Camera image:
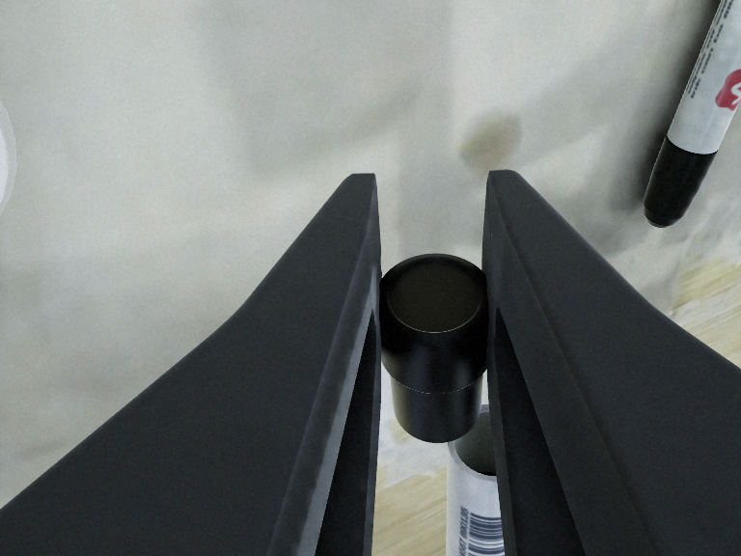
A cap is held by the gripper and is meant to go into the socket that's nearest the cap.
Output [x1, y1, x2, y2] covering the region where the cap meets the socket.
[190, 156, 590, 556]
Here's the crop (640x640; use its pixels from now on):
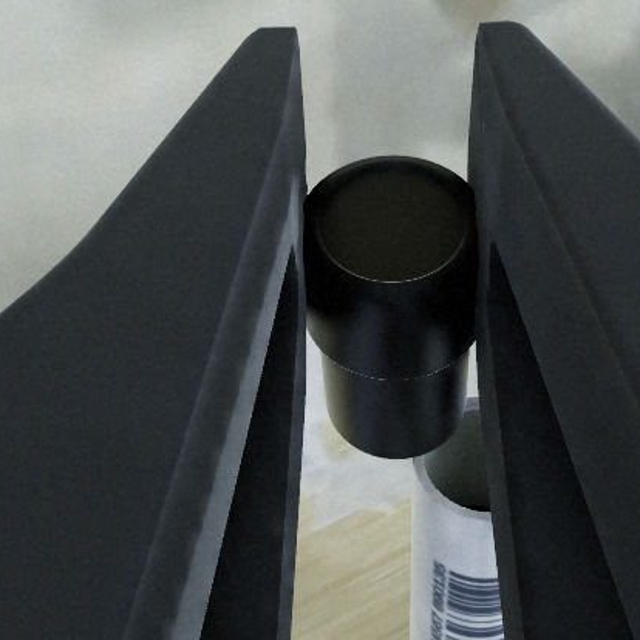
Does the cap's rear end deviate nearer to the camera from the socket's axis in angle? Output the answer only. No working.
Yes
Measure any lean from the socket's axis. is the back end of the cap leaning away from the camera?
no
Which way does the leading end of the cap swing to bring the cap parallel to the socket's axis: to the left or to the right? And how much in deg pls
0 degrees
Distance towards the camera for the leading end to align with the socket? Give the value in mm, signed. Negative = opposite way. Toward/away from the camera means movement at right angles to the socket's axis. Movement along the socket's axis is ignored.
-6.1
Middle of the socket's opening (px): [485, 455]
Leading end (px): [395, 399]
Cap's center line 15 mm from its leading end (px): [393, 296]
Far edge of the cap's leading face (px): [400, 341]
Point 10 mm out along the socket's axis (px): [491, 395]
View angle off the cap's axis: 31 degrees
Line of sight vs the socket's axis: 33 degrees
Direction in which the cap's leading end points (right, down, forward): [0.08, 0.65, 0.76]
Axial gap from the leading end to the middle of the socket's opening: 16.9 mm
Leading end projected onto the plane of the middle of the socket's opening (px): [396, 504]
